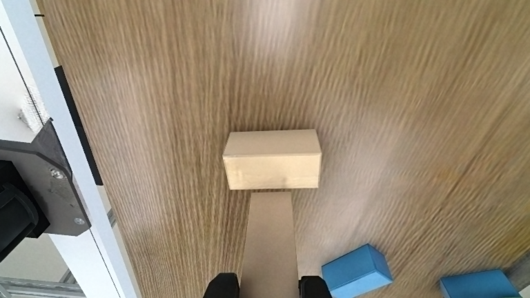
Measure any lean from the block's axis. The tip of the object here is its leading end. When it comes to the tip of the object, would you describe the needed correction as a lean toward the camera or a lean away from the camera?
Toward
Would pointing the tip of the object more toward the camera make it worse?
No
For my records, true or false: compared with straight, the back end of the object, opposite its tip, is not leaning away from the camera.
True
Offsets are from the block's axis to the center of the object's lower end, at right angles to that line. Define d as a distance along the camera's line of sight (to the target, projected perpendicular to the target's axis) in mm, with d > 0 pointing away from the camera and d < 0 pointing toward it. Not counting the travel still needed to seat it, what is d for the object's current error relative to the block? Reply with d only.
25.4
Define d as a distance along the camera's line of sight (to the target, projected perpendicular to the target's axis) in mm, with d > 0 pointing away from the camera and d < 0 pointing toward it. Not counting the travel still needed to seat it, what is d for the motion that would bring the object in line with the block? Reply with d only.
-25.4
